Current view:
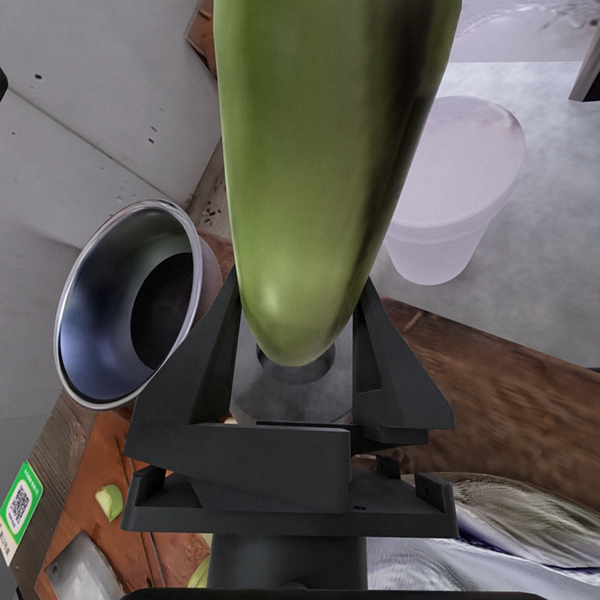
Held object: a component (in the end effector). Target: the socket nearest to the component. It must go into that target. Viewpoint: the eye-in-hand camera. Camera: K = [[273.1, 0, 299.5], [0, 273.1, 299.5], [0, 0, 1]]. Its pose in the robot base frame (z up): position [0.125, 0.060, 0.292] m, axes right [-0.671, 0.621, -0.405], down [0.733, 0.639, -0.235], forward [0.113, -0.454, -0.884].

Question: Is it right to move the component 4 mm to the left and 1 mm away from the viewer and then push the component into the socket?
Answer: Not yet. That move goes the wrong way. Move the component 4 mm to the right and 1 mm away from the viewer. Then guide it straight in.

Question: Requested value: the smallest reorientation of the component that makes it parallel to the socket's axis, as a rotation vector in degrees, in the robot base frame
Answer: [1, -2, 0]

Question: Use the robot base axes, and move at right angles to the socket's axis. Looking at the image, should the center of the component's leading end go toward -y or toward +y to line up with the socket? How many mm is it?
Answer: 2 mm +y

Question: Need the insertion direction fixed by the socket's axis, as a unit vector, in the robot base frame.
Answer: [0.63, 0.00, -0.78]

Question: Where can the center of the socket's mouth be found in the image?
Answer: x=296, y=346

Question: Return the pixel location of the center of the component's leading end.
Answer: x=291, y=339

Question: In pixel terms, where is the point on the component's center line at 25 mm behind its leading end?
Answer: x=294, y=319

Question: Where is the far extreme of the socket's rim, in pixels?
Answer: x=301, y=315

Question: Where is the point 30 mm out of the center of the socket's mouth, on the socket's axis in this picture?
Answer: x=300, y=322

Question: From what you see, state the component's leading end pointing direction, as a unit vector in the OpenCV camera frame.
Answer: [-0.09, 0.62, 0.78]

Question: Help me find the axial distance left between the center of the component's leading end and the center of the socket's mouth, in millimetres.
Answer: 10

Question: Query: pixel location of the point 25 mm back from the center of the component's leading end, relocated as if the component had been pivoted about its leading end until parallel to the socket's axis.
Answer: x=295, y=319
